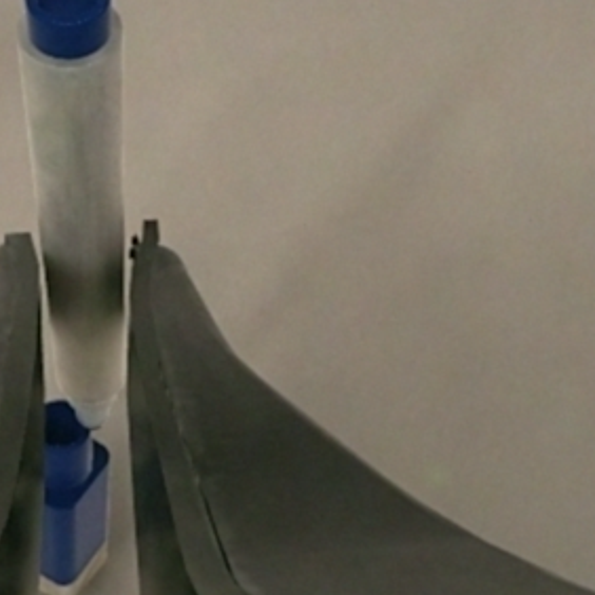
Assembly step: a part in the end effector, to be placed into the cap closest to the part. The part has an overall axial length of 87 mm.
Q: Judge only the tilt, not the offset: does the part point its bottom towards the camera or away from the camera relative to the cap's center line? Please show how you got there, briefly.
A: Bottom at (93, 423)
50 mm back along its center line: (81, 228)
If it were straight, that would be at (96, 167)
The difference has a component of 56.0 px towards the camera
At about 6.3 px/mm, that's 56.0 / 6.3 = 8.9 mm
Its upper end leans asin(8.9 / 50) = 10° that way, so its bottom points away from the camera
Answer: away
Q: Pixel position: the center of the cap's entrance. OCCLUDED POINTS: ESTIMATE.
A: (60, 424)
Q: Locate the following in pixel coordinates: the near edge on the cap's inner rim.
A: (60, 446)
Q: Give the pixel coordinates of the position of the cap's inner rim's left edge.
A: (34, 424)
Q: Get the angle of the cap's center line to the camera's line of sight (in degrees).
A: 35
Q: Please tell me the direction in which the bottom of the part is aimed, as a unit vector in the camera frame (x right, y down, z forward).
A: [0.04, 0.57, 0.82]
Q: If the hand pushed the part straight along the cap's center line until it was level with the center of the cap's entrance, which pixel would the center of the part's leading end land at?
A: (93, 425)
